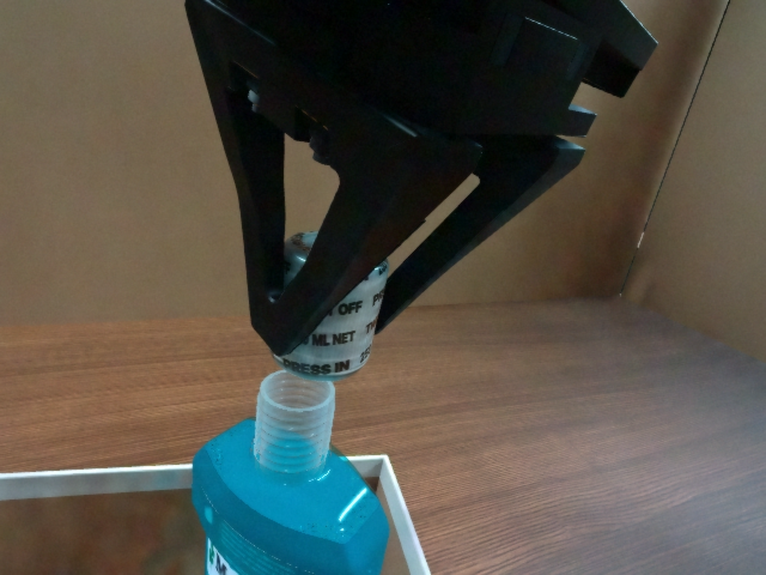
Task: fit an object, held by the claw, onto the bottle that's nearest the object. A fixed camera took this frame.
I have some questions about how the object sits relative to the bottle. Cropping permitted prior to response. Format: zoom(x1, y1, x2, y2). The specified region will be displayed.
zoom(200, 290, 390, 480)
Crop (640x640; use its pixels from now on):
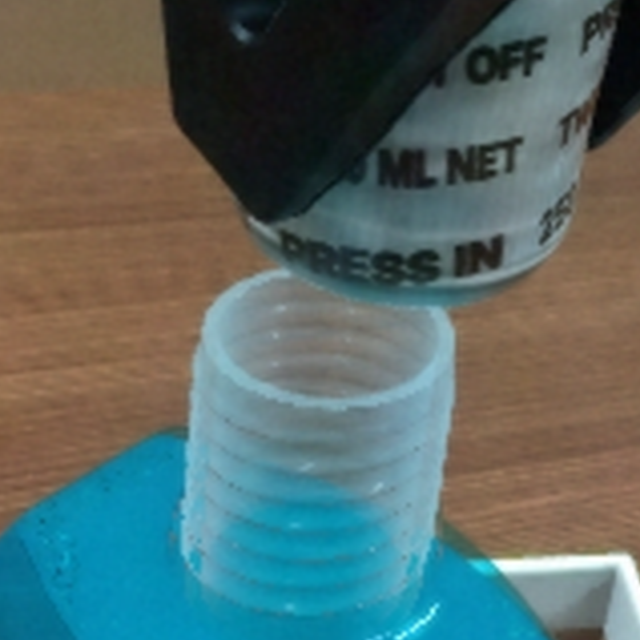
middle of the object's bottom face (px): [394, 214]
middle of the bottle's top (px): [331, 331]
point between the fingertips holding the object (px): [408, 115]
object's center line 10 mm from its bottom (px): [412, 123]
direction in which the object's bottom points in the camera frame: [-0.23, 0.89, 0.39]
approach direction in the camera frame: [-0.16, 0.92, 0.35]
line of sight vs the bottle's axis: 56°
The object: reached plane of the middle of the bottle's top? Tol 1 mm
no
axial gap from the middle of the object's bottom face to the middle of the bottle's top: 10.5 mm
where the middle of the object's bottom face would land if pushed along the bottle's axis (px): [383, 307]
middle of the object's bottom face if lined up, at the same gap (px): [341, 234]
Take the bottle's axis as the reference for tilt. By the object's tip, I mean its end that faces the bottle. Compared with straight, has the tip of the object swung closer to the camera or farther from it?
farther
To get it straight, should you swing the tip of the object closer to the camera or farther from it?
closer
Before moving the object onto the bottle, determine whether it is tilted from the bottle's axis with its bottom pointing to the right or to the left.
left
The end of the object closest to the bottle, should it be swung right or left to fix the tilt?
It should be swung right.
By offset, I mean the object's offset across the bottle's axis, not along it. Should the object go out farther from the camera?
No
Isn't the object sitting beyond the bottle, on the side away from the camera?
Yes
